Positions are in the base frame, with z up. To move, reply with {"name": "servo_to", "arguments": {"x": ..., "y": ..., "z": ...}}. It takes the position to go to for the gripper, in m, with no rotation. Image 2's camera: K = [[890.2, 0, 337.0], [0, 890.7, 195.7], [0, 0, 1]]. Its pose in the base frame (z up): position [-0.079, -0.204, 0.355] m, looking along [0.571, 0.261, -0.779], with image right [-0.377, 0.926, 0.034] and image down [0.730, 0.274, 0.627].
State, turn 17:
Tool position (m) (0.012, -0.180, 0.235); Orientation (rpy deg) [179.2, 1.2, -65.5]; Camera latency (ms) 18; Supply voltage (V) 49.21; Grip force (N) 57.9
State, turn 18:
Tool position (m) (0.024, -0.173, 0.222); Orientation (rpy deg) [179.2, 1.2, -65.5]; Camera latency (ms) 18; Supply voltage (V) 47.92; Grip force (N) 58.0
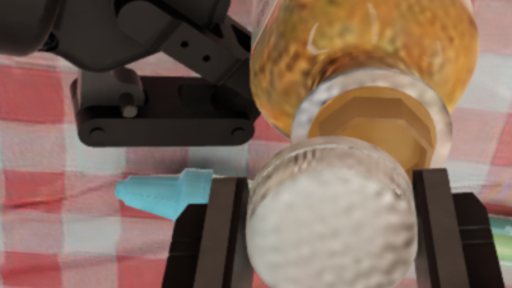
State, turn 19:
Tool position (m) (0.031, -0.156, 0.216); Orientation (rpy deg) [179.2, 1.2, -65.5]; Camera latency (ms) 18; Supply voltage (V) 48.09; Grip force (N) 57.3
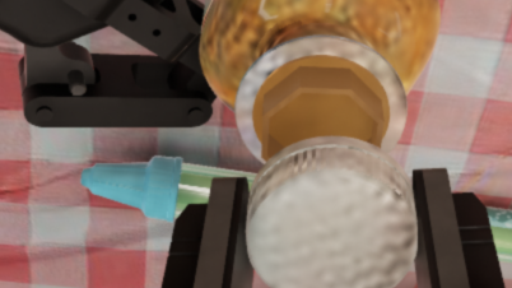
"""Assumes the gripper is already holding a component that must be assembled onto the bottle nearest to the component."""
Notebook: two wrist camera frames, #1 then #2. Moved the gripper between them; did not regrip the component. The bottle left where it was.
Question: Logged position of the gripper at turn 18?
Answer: (0.024, -0.173, 0.222)
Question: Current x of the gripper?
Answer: 0.031 m
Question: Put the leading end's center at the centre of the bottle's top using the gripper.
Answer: {"name": "servo_to", "arguments": {"x": 0.031, "y": -0.158, "z": 0.192}}
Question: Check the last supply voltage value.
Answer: 48.09 V
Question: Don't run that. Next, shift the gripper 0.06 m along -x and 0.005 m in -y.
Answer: {"name": "servo_to", "arguments": {"x": -0.029, "y": -0.161, "z": 0.216}}
